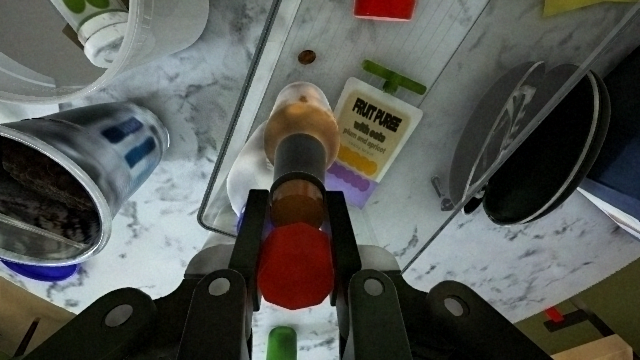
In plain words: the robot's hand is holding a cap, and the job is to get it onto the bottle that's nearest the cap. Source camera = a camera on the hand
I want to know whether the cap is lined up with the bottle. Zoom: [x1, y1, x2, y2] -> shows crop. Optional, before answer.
[230, 170, 370, 310]
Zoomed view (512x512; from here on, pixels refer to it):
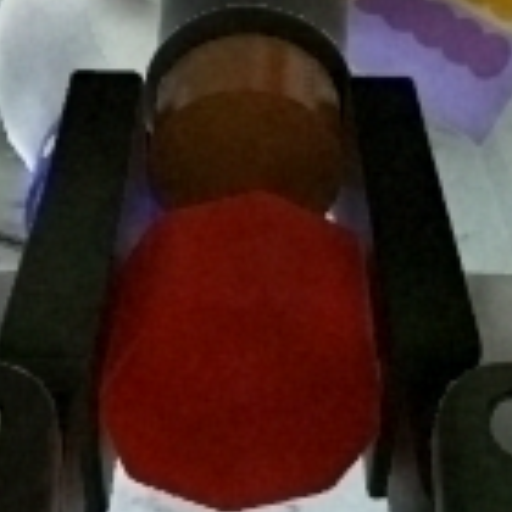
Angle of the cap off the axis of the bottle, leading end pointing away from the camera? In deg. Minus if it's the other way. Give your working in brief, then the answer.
Leading end at (246, 299)
10 mm back along its center line: (245, 380)
If it were straight, that would be at (244, 386)
The difference has a component of 5.6 px closer to the camera
At about 8.32 px/mm, that's 5.6 / 8.32 = 0.7 mm
Its back end leans asin(0.7 / 10) = 4° that way, so its leading end points farther from the camera
Answer: 4
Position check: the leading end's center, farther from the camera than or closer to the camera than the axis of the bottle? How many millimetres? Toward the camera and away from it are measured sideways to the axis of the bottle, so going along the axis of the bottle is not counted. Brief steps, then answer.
Leading end at (246, 299), bottle at (246, 172)
Gap along the axis ≈ 12.9 mm
Pushed straight on, it lands at (248, 209)
Its miss has a component of 37.0 px farther from the camera
Scale that way ≈ 7.67 px/mm
Offset = 37.0 / 7.67 = 4.8 mm
Answer: Farther, 4.8 mm
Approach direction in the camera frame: [-0.06, -0.49, 0.87]
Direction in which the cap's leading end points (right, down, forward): [-0.07, -0.43, 0.90]
